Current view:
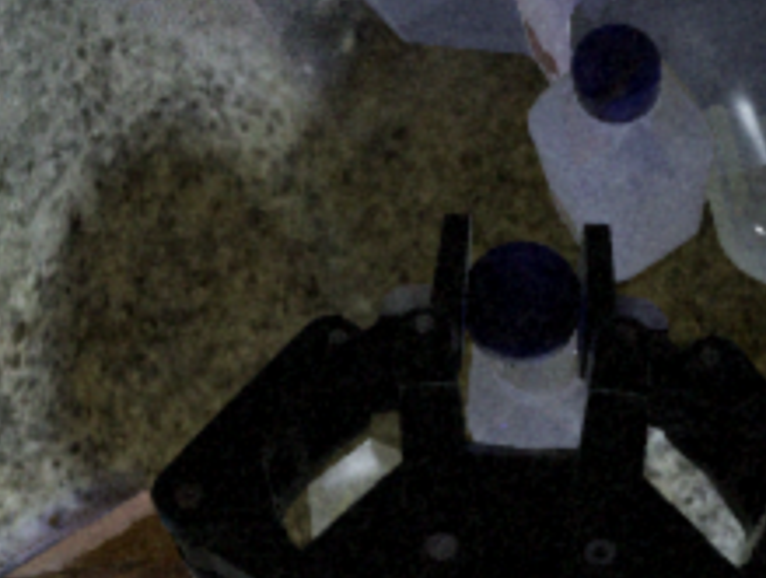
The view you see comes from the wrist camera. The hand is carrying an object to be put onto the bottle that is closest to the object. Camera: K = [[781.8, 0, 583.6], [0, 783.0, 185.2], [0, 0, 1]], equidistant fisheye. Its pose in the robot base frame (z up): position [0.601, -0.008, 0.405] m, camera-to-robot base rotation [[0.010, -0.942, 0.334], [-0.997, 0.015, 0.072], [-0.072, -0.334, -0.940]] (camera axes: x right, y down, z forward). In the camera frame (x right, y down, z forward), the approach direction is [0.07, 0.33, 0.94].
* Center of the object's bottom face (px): (520, 310)
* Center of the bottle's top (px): (531, 347)
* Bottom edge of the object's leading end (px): (519, 368)
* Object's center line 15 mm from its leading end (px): (521, 300)
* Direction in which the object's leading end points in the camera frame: [-0.09, 0.32, 0.94]
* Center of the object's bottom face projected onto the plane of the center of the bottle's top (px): (532, 324)
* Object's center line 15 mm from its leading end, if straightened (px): (511, 300)

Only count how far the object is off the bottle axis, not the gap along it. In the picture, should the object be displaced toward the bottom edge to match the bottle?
Yes

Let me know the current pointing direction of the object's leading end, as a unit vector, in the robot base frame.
[0.01, 0.17, -0.99]

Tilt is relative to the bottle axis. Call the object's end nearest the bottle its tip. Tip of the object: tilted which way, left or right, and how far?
10° to the left

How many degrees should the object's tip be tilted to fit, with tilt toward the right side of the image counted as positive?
10°

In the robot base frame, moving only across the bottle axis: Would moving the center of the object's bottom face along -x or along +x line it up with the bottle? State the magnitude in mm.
6.8 mm -x

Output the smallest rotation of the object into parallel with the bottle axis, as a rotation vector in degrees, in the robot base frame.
[-10, 1, 0]
